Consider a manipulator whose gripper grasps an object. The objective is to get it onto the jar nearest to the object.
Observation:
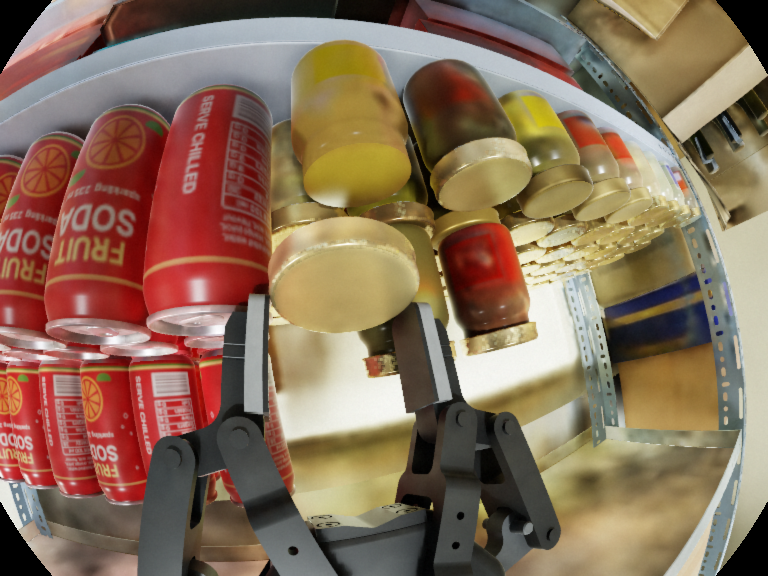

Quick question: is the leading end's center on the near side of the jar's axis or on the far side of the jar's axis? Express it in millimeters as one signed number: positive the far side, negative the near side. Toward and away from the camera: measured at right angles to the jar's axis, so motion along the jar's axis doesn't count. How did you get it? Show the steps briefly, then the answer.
Leading end at [342, 272], jar at [358, 179]
Gap along the axis ≈ 37.8 mm
Pushed straight on, it lands at [329, 182]
Its miss has a component of 1.3 px to the near side
Scale that way ≈ 1.43 px/mm
Offset = 1.3 / 1.43 = 0.9 mm
=> -0.9
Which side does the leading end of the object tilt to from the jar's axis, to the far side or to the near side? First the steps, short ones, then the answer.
If it were straight, the object would be seen about 72° from end-on
It's seen about 50° from end-on
Its tail end leans 72 - 50 = 22° to the near side, so its leading end points to the far side
=> far side
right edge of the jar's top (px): [411, 172]
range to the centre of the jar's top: 12.3 cm
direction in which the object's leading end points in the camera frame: [-0.18, -0.80, 0.58]
